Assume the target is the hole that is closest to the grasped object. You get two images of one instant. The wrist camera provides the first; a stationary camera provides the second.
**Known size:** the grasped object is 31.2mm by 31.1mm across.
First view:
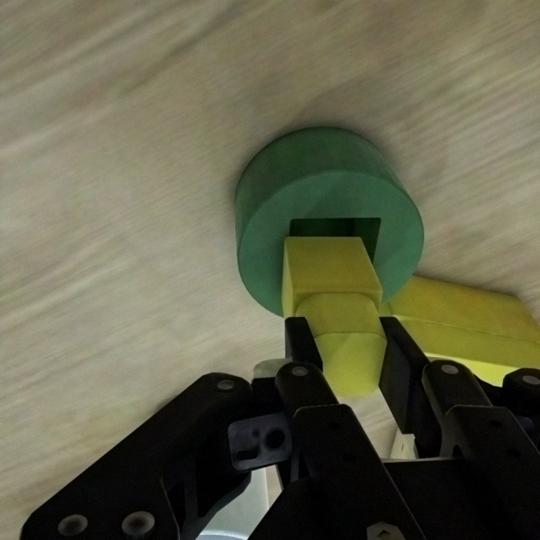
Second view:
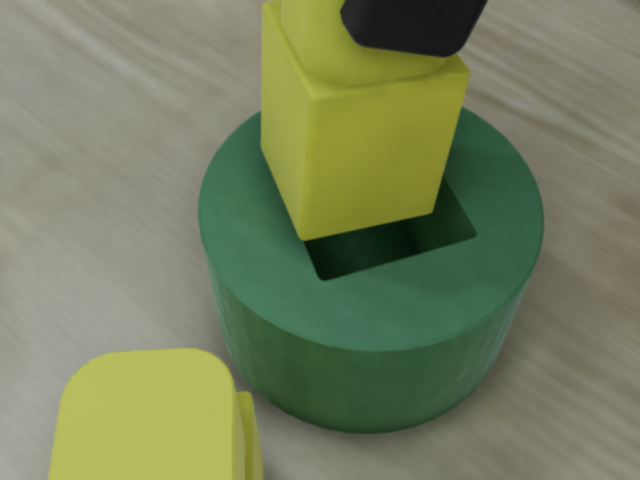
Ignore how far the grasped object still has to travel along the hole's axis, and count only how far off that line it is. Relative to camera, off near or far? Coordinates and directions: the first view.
Far
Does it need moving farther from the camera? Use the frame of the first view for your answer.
No.
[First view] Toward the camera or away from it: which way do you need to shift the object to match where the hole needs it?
Toward
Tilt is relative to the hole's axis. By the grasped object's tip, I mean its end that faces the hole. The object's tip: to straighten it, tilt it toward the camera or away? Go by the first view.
Toward, by 5°.
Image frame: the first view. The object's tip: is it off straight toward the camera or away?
Away, by 5°.
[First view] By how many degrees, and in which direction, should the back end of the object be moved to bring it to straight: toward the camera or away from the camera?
5°, away from the camera
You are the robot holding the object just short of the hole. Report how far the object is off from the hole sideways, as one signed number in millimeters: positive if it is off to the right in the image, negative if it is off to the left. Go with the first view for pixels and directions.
-6.1 mm
